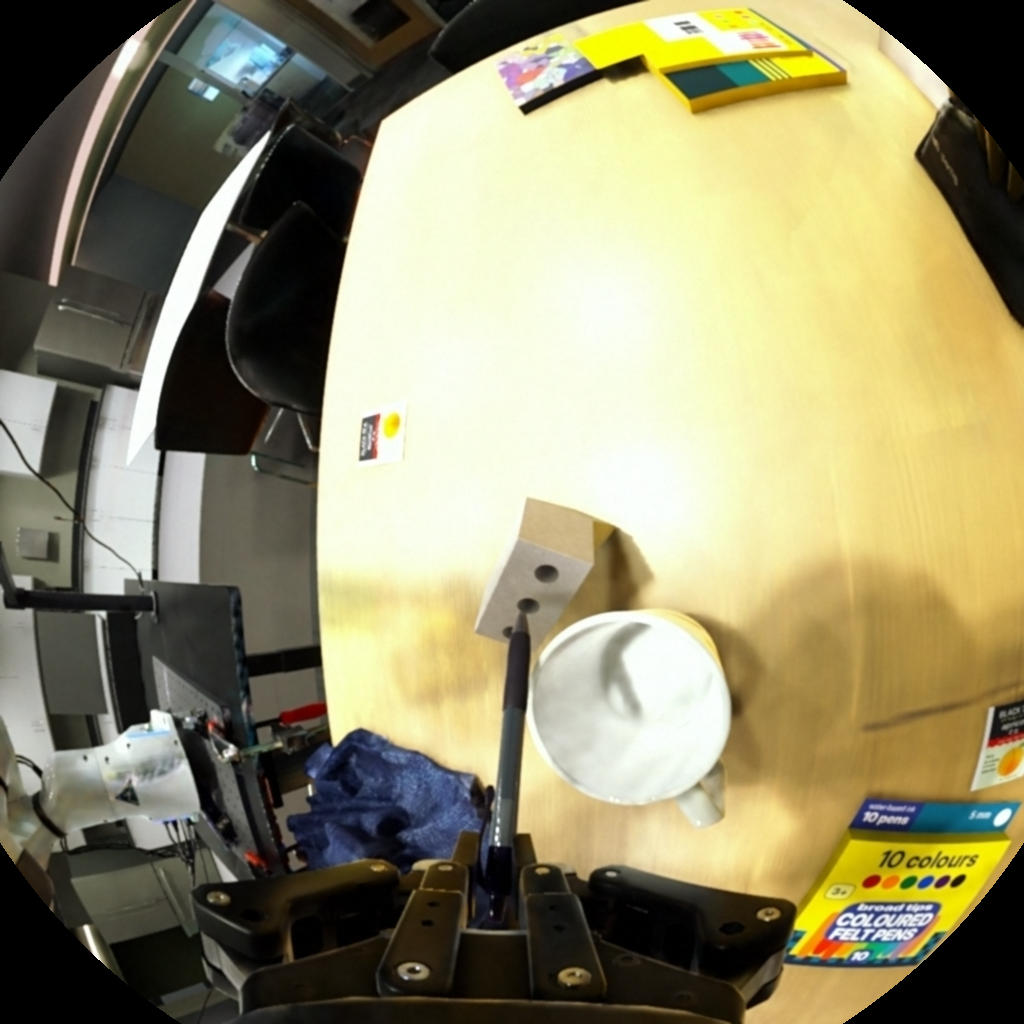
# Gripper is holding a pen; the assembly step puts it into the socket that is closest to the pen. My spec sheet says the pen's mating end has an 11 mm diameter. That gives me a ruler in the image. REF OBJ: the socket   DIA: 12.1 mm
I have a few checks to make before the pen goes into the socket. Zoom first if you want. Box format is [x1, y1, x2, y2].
[460, 570, 570, 680]
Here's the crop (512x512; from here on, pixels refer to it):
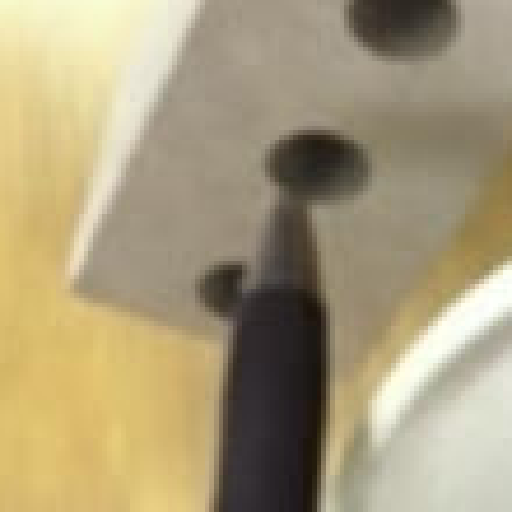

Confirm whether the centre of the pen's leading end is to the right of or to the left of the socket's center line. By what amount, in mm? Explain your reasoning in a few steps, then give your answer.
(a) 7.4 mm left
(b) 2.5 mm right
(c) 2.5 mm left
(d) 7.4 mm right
Leading end at (290, 201), socket at (319, 168)
Gap along the axis ≈ 9.2 mm
Pushed straight in, it lands at (300, 139)
Its miss has a component of 22.5 px to the left
Scale that way ≈ 9.01 px/mm
Offset = 22.5 / 9.01 = 2.5 mm
Answer: c

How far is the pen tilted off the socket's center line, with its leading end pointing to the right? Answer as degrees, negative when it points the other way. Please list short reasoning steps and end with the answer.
Leading end at (290, 201)
30 mm back along its center line: (270, 446)
If it were straight, that would be at (253, 426)
The difference has a component of 19.6 px to the right
At about 10.32 px/mm, that's 19.6 / 10.32 = 1.9 mm
Its tail end leans asin(1.9 / 30) = 4° that way, so its leading end points to the left
Answer: -4

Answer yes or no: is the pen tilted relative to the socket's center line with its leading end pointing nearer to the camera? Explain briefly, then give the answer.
Leading end at (290, 201)
30 mm back along its center line: (270, 446)
If it were straight, that would be at (253, 426)
The difference has a component of 19.2 px further from the camera
At about 5.78 px/mm, that's 19.2 / 5.78 = 3.3 mm
Its tail end leans asin(3.3 / 30) = 6° that way, so its leading end points nearer to the camera
Answer: yes

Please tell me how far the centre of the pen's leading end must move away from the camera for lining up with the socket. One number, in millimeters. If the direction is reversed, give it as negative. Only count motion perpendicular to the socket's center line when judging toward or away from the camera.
4.1

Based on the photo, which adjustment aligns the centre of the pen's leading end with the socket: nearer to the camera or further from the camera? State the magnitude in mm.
4.1 mm further

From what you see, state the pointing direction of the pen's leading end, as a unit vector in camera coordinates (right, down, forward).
[0.08, -0.65, 0.75]
